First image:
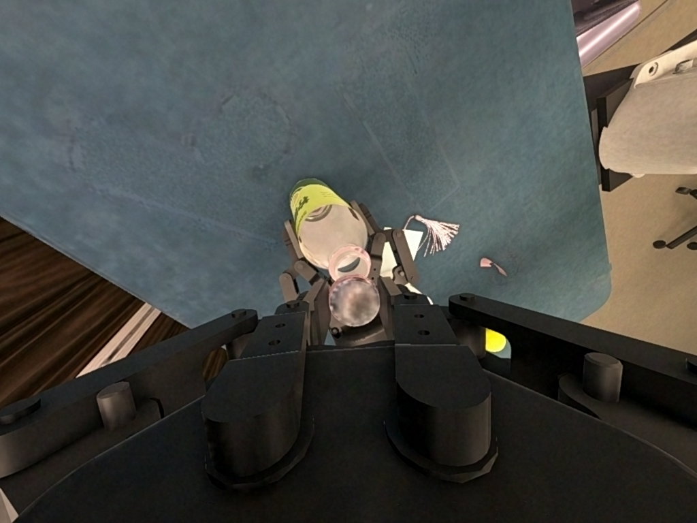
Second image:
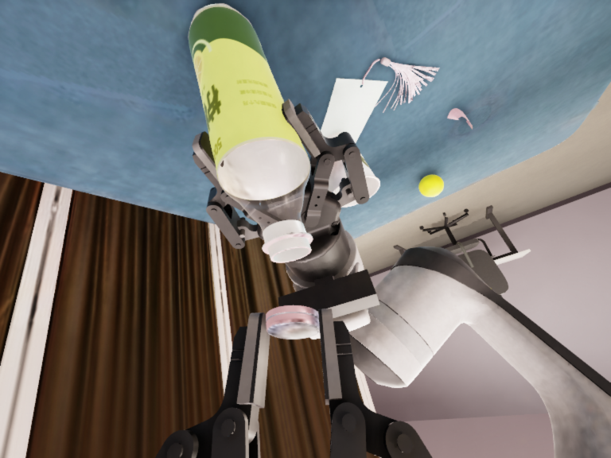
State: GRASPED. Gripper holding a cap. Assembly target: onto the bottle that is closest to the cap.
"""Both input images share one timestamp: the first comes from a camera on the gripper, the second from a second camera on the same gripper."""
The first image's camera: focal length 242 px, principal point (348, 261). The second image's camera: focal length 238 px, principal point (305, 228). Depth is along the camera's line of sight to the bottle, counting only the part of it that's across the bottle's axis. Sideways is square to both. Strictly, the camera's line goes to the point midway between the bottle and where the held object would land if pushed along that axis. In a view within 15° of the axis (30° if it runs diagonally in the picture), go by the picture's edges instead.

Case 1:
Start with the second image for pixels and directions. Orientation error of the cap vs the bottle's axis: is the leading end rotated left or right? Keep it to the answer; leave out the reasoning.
Right
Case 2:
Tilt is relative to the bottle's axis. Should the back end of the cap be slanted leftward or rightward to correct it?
It should be slanted rightward.
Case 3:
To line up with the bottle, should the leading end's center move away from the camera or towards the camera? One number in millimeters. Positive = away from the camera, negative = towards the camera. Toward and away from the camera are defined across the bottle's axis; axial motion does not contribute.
+0.7
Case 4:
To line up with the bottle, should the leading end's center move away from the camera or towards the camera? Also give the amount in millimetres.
Away, 0.7 mm
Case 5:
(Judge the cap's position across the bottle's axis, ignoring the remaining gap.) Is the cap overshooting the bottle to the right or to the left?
left
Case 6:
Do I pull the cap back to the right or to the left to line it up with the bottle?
right
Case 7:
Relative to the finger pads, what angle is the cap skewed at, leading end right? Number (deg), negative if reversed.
+0.2
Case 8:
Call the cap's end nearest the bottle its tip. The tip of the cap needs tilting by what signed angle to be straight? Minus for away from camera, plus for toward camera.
+16.4°
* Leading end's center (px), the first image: (353, 297)
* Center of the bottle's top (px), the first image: (352, 270)
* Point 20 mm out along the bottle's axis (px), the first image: (359, 285)
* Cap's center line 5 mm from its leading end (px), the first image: (353, 300)
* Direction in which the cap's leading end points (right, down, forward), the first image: [0.02, -0.17, 0.98]
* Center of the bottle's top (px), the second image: (291, 255)
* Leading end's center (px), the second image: (292, 315)
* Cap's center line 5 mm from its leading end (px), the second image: (292, 325)
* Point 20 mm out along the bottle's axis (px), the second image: (299, 288)
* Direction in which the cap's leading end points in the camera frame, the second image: [-0.03, -0.76, 0.65]
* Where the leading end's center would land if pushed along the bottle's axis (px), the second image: (279, 257)
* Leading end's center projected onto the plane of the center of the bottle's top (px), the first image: (342, 270)
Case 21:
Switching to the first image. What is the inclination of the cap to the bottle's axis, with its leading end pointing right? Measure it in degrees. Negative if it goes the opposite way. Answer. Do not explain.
+6.3
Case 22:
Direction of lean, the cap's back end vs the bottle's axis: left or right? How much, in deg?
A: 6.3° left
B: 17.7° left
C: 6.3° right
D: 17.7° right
A
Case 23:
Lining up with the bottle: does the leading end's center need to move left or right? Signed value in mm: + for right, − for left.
+6.3
